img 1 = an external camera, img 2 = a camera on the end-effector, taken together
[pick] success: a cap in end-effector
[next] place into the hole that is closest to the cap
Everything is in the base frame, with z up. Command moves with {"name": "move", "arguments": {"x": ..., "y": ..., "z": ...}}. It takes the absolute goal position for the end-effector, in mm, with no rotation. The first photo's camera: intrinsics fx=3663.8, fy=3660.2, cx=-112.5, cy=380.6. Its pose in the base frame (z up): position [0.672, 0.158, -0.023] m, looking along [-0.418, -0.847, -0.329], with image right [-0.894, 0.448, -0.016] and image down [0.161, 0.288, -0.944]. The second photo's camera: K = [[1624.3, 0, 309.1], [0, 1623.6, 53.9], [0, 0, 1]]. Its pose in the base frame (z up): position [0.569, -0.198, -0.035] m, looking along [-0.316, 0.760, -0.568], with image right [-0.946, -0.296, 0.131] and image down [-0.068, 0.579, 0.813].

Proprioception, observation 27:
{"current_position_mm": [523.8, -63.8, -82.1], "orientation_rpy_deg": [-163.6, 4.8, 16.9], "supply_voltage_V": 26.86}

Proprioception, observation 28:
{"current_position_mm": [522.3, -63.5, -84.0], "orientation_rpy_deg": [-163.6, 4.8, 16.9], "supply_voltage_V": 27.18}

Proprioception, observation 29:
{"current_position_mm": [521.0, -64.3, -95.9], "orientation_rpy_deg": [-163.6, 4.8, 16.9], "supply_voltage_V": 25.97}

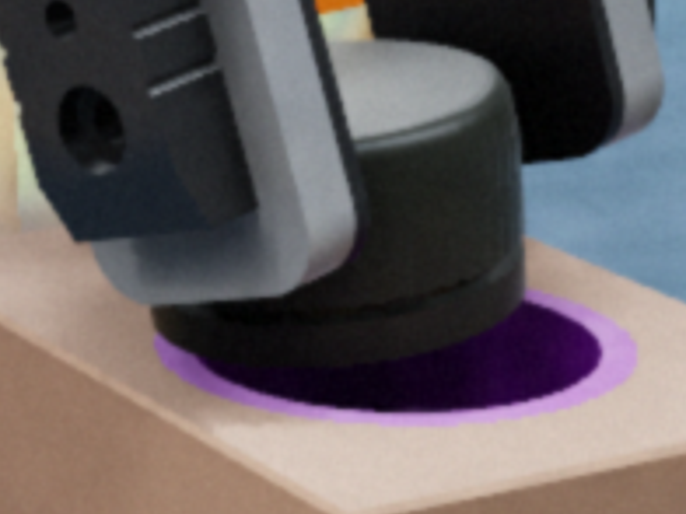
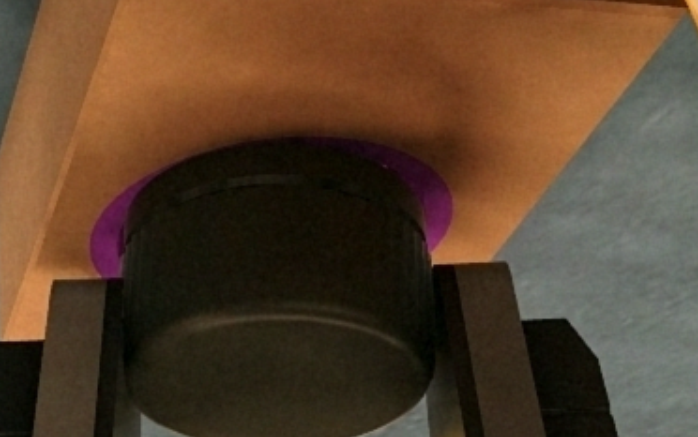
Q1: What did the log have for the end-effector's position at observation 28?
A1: [522.3, -63.5, -84.0]

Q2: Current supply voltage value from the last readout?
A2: 25.97 V
